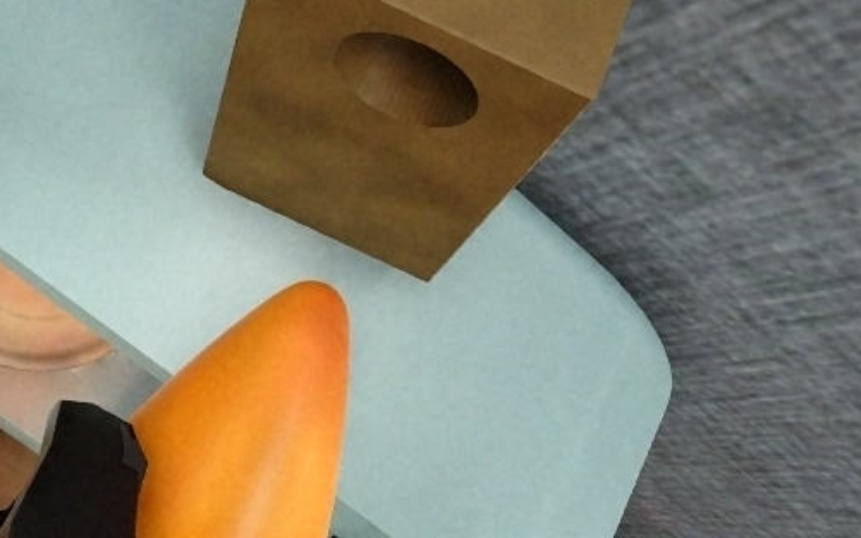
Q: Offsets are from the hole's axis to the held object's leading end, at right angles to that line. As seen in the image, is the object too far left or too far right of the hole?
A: Too far right
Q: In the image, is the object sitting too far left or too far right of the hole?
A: Right
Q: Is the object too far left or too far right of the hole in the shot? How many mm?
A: Right, 1.5 mm
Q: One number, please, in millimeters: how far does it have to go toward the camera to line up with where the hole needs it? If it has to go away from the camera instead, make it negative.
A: +3.1 mm
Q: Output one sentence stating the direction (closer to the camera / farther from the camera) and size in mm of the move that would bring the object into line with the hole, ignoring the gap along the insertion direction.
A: Move it 3.1 mm closer to the camera.
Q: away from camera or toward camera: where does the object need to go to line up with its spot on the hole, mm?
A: toward camera, 3.1 mm
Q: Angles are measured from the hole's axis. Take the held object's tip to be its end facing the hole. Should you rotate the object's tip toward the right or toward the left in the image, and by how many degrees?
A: Toward the left, 4.1°
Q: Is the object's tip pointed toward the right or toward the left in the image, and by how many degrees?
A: Toward the right, 4.1°
